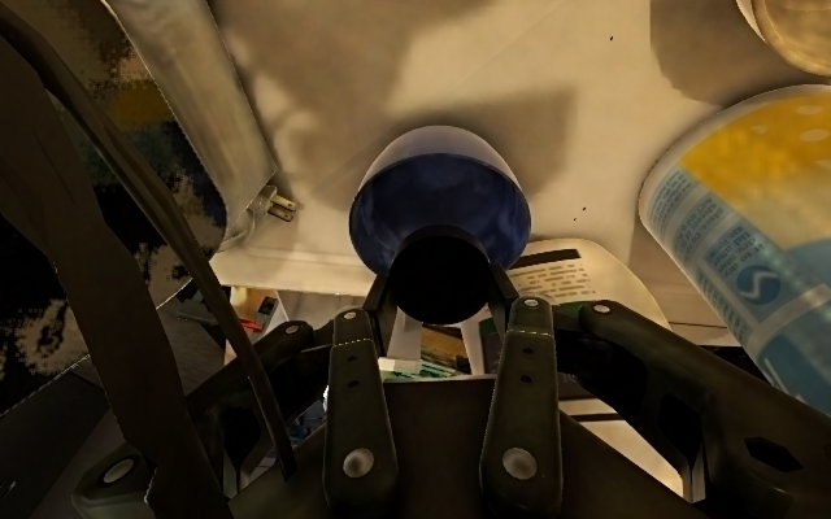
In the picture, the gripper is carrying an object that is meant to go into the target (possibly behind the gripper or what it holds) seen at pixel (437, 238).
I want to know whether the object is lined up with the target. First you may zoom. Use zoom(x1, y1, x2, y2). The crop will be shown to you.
zoom(200, 30, 560, 390)
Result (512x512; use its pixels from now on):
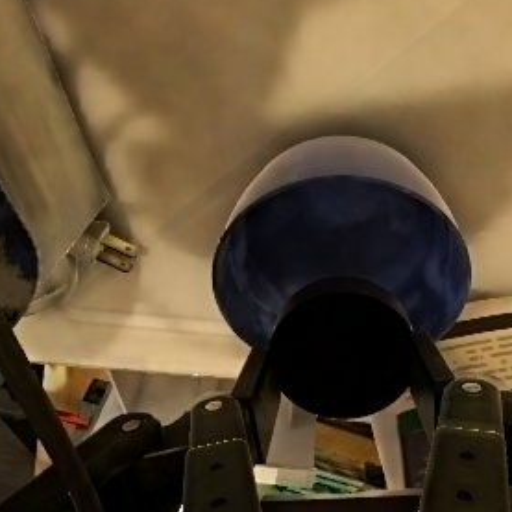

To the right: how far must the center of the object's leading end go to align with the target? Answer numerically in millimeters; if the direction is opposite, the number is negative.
-1.2

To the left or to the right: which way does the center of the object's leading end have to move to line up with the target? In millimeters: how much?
1.2 mm left

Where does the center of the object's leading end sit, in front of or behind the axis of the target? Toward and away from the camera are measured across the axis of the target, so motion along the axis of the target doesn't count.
in front

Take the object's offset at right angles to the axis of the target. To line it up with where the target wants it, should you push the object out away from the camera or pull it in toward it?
Push out

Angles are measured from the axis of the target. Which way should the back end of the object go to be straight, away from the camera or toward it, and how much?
Away from the camera, 18.0 degrees.

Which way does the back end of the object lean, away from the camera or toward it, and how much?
Toward the camera, 18.0 degrees.

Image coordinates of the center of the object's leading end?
[341, 339]

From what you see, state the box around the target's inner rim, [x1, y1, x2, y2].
[216, 179, 466, 373]

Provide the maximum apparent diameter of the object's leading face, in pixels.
137

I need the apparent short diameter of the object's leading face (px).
119

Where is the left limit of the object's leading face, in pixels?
[274, 340]

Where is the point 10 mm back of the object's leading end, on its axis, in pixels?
[342, 354]

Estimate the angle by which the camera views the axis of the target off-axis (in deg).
41.0

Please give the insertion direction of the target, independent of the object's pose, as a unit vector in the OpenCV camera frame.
[0.05, -0.71, 0.71]

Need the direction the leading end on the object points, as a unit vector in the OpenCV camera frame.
[0.07, -0.45, 0.89]

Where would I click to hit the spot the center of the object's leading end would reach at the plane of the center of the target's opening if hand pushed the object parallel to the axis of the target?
[341, 286]
